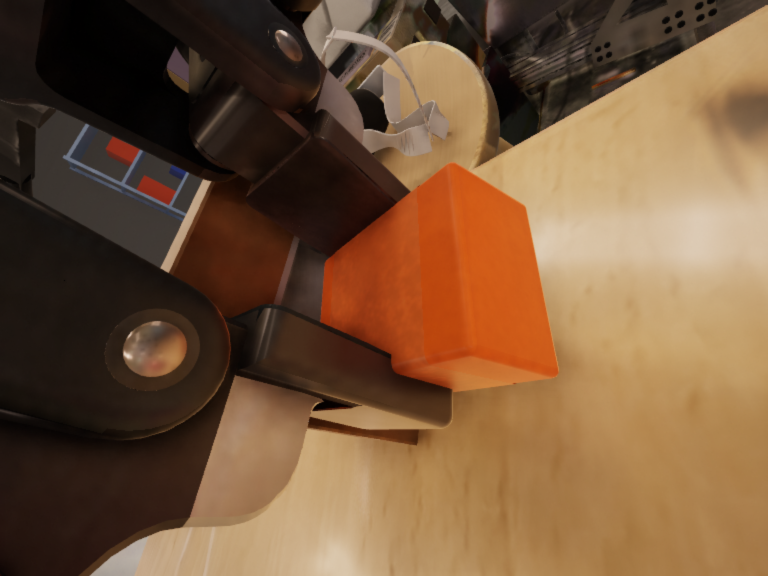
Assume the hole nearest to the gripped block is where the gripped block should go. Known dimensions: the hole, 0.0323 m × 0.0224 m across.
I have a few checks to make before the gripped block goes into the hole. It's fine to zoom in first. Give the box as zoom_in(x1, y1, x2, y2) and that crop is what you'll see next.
zoom_in(270, 150, 630, 510)
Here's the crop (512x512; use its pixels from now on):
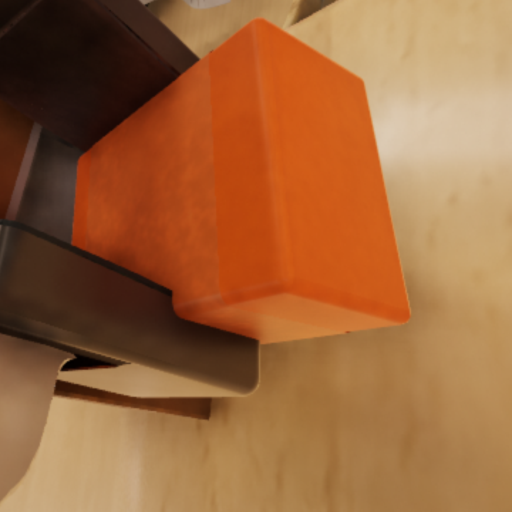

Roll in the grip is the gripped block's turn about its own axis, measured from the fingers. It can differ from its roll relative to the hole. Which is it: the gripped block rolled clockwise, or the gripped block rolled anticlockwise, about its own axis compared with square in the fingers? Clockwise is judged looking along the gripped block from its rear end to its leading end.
Anticlockwise

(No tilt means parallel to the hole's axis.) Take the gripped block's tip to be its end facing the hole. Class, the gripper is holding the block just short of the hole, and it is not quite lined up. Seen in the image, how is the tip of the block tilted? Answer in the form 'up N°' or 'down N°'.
down 6°

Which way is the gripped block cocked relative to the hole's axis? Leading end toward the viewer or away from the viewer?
Away

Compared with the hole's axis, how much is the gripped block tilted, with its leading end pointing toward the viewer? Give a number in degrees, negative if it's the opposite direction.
-3

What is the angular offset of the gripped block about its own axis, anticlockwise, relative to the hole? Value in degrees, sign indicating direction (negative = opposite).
7

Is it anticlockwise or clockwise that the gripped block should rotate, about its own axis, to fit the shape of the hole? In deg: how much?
Clockwise, 7°

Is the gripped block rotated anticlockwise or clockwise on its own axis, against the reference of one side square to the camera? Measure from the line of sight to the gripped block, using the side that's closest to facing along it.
Clockwise

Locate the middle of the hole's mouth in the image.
(88, 201)

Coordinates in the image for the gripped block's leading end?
(124, 253)

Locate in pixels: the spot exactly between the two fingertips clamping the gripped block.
(209, 258)

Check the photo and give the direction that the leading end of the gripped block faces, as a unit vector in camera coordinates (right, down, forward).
[-0.60, 0.32, 0.74]

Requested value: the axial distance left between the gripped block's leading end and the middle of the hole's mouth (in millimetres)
7.1 mm

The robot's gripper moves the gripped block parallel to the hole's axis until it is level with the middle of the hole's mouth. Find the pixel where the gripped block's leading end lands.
(98, 259)
